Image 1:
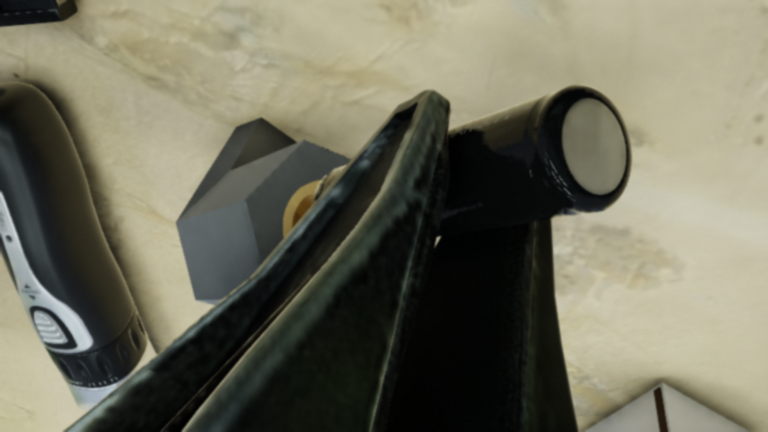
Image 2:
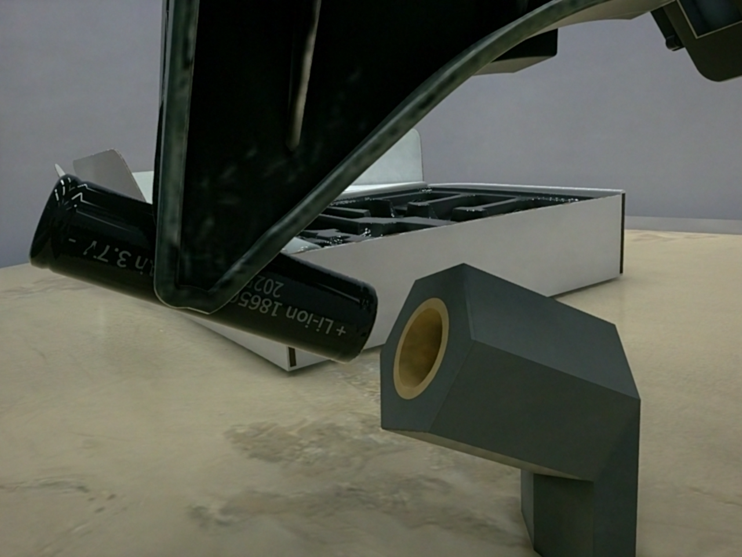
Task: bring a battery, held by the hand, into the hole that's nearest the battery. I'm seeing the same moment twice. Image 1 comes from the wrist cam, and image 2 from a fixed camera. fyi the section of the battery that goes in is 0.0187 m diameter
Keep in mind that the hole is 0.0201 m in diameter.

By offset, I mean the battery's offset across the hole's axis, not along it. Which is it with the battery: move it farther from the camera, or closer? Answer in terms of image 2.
Move it farther from the camera, 7 mm.
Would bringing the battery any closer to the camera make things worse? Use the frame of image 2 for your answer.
Yes
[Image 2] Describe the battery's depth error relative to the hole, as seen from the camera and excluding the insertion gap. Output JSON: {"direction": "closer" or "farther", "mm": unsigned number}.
{"direction": "closer", "mm": 7}
